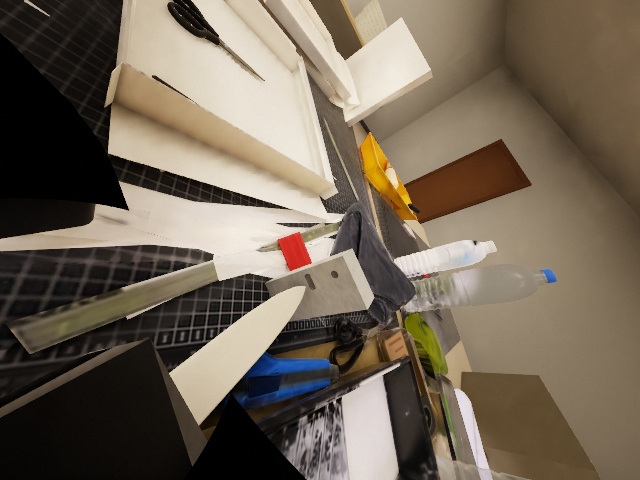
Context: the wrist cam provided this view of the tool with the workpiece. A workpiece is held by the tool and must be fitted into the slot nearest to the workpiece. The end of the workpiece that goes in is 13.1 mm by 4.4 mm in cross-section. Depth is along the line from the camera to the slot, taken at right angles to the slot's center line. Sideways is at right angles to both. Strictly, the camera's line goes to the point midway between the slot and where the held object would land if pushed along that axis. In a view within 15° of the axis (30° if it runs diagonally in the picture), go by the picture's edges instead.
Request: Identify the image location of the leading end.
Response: [304, 287]

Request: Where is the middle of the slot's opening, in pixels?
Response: [310, 281]

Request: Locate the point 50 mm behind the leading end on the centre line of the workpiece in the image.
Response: [267, 321]

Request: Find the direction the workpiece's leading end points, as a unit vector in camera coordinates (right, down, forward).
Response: [0.42, -0.24, 0.87]

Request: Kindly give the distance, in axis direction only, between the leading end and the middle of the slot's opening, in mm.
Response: 4.1 mm

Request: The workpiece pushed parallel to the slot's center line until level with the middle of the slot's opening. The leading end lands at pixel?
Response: [306, 285]

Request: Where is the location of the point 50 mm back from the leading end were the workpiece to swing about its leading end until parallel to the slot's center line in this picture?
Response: [261, 319]

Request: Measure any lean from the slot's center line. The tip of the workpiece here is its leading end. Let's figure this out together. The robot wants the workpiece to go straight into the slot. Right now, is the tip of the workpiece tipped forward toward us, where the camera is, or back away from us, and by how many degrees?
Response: Back away from us, 4 degrees.

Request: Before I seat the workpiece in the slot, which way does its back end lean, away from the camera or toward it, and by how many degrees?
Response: Toward the camera, by 4 degrees.

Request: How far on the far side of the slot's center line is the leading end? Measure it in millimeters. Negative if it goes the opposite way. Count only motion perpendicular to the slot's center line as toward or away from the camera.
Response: 5.3

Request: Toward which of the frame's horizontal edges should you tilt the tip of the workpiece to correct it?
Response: Toward the bottom edge

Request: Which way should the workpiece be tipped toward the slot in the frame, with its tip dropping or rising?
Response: dropping

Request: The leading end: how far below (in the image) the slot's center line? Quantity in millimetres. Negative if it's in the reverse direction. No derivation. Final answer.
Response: 0.5

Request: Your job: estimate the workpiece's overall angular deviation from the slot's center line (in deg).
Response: 5 degrees
